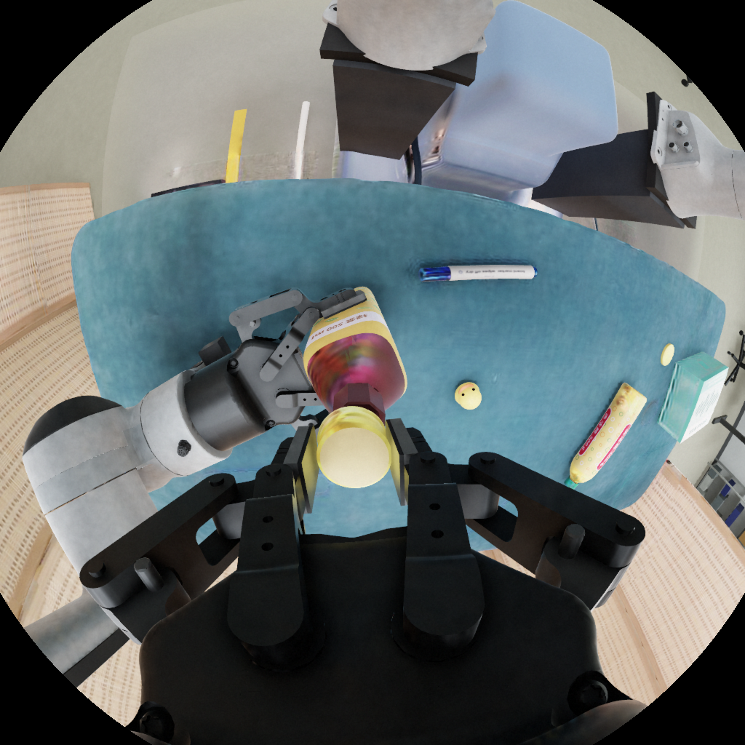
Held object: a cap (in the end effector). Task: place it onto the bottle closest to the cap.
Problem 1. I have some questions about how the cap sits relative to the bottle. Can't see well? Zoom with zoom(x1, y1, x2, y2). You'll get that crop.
zoom(280, 380, 410, 510)
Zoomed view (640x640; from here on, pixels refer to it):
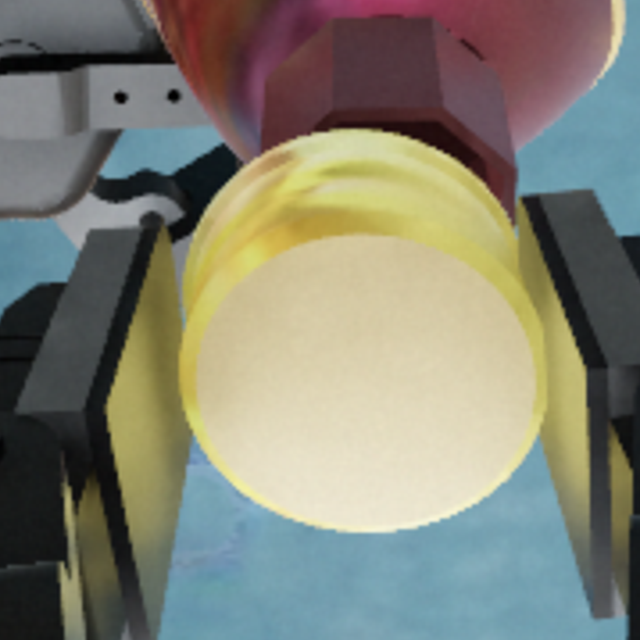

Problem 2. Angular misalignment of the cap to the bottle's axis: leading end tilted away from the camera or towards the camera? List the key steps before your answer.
If it were straight, the cap would be seen about 39° from end-on
It's seen about 22° from end-on
Its rear end leans 39 - 22 = 17° towards the camera, so its leading end points away from the camera
Answer: away

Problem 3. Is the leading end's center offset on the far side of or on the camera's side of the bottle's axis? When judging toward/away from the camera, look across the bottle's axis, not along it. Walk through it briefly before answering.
Leading end at (354, 288), bottle at (387, 216)
Gap along the axis ≈ 7.5 mm
Pushed straight on, it lands at (352, 242)
Its miss has a component of 23.6 px away from the camera
Scale that way ≈ 7.88 px/mm
Offset = 23.6 / 7.88 = 3.0 mm
Answer: far side

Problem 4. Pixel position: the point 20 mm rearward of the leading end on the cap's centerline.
(358, 374)

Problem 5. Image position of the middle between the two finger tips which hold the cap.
(352, 334)

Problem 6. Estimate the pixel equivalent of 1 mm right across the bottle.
9.9

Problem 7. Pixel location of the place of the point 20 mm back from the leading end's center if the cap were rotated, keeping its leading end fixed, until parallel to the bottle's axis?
(360, 429)

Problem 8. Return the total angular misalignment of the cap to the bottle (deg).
17°
